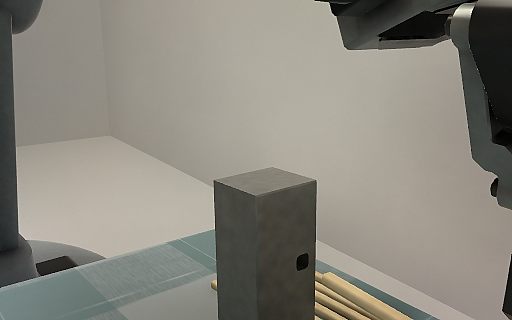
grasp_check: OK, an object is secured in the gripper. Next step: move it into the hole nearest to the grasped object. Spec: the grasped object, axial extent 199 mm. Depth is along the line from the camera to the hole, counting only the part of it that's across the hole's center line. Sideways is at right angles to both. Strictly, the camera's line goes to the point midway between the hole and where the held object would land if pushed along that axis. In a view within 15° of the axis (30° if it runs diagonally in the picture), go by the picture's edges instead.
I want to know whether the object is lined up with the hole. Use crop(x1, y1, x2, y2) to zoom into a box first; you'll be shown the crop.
crop(270, 200, 390, 320)
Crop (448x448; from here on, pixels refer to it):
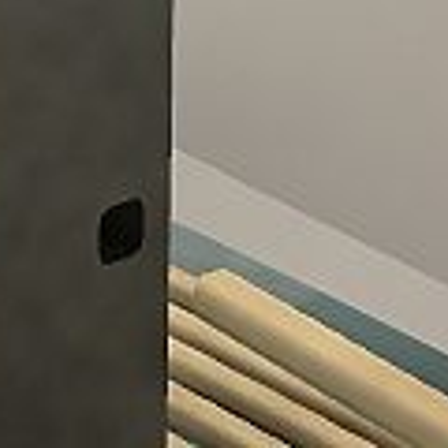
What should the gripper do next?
Swing the object's rear end 4° up in the image, pivoting on its leading end. Move the object 0.20 cm up in the image and 0.17 cm farther from the camera. Then slide it straight in.
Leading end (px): (207, 291)
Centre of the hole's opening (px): (121, 231)
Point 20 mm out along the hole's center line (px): (237, 286)
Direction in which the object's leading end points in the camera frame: [-0.59, -0.24, 0.77]
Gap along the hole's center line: 1.76 cm
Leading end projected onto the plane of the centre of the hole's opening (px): (107, 242)
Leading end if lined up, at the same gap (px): (222, 279)
